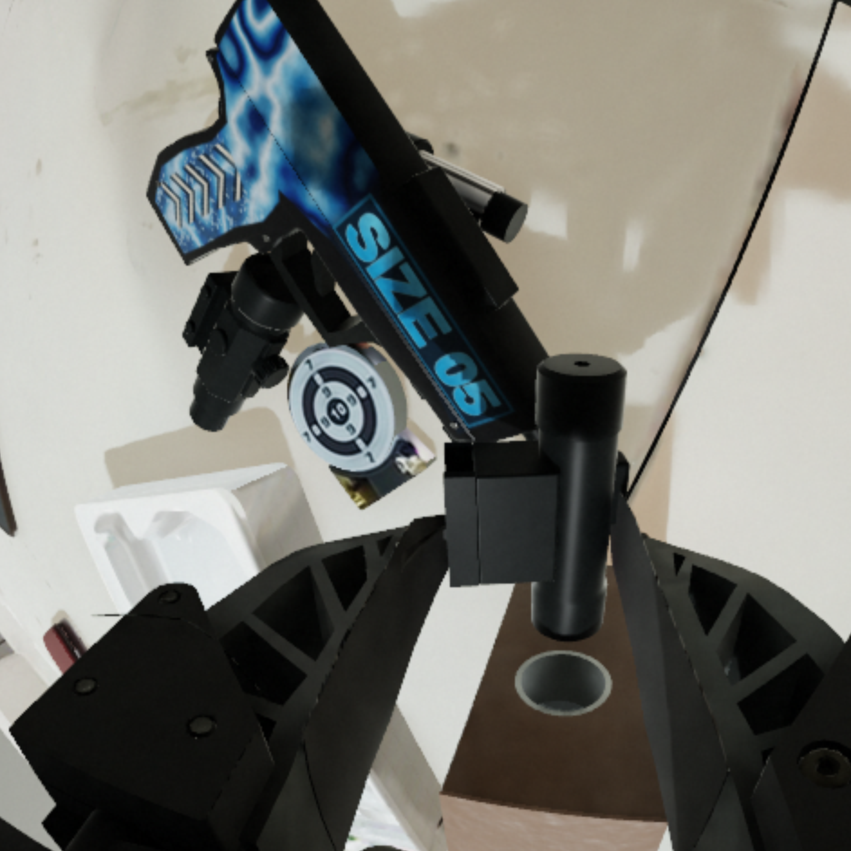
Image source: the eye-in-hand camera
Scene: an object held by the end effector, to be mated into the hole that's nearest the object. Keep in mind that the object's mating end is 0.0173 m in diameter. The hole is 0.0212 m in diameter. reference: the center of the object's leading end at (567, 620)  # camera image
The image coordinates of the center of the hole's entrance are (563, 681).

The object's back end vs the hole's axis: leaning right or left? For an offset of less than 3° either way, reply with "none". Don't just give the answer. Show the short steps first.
Leading end at (567, 620)
50 mm back along its center line: (578, 431)
If it were straight, that would be at (579, 425)
The difference has a component of 0.2 px left
At about 4.95 px/mm, that's 0.2 / 4.95 = 0.0 mm
Its back end leans asin(0.0 / 50) = 0° that way
=> none
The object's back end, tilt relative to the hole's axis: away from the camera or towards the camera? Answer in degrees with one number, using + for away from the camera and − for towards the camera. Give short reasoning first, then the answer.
If it were straight, the object would be seen about 52° from end-on
It's seen about 48° from end-on
Its back end leans 52 - 48 = 4° towards the camera, so its leading end points away from the camera
=> -4
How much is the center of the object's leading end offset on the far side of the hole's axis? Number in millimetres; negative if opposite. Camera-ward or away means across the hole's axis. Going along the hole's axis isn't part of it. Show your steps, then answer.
Leading end at (567, 620), hole at (563, 681)
Gap along the axis ≈ 17.1 mm
Pushed straight in, it lands at (563, 670)
Its miss has a component of 11.3 px away from the camera
Scale that way ≈ 2.63 px/mm
Offset = 11.3 / 2.63 = 4.3 mm
=> 4.3
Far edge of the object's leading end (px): (568, 597)
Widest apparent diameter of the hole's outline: 84 px
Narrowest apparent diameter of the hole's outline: 57 px
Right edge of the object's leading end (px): (603, 622)
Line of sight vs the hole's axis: 45°
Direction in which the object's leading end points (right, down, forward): [-0.01, 0.94, 0.33]
